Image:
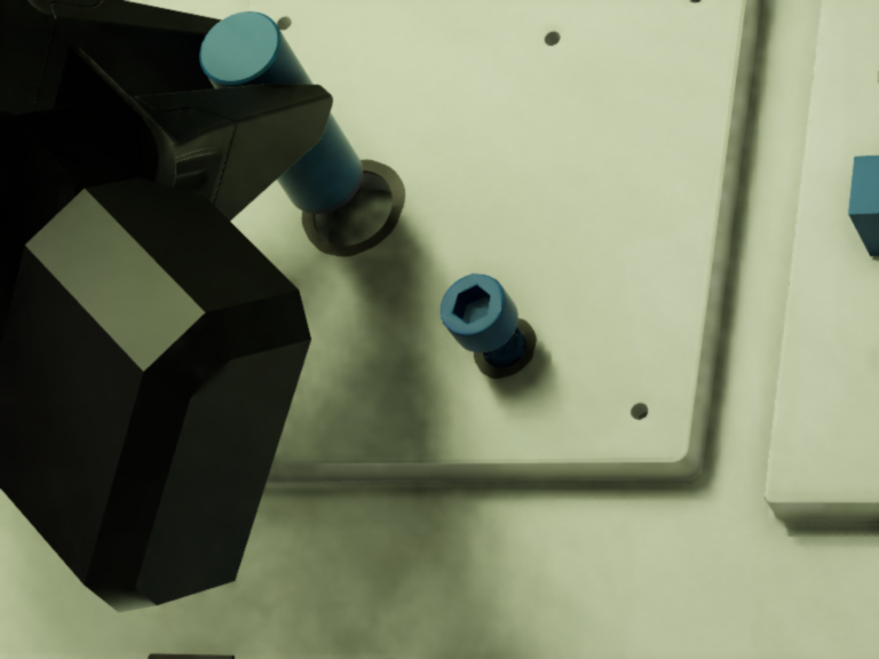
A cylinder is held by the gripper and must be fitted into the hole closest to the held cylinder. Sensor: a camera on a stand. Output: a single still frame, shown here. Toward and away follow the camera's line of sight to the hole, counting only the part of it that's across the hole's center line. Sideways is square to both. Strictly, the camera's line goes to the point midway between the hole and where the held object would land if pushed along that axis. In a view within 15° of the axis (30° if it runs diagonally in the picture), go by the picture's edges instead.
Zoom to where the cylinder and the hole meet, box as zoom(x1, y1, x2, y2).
zoom(130, 0, 460, 330)
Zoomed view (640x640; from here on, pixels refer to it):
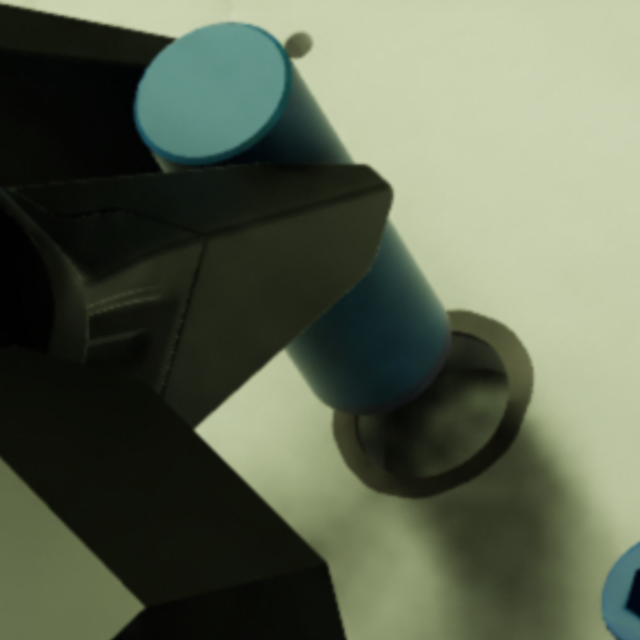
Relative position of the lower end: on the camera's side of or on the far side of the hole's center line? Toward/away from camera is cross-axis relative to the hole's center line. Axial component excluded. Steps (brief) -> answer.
Lower end at (378, 349), hole at (431, 403)
Gap along the axis ≈ 7.1 mm
Pushed straight in, it lands at (405, 382)
Its miss has a component of 32.7 px away from the camera
Scale that way ≈ 7.71 px/mm
Offset = 32.7 / 7.71 = 4.2 mm
So: Far side
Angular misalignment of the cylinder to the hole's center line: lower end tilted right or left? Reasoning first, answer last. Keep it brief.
Lower end at (378, 349)
30 mm back along its center line: (278, 195)
If it were straight, that would be at (260, 202)
The difference has a component of 18.8 px right
At about 10.2 px/mm, that's 18.8 / 10.2 = 1.8 mm
Its back end leans asin(1.8 / 30) = 3° that way, so its lower end points left
So: Left
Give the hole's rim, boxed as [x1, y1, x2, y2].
[354, 331, 508, 477]
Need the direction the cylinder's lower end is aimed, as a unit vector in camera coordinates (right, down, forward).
[0.29, 0.46, 0.84]
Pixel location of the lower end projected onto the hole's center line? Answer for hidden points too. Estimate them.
(404, 370)
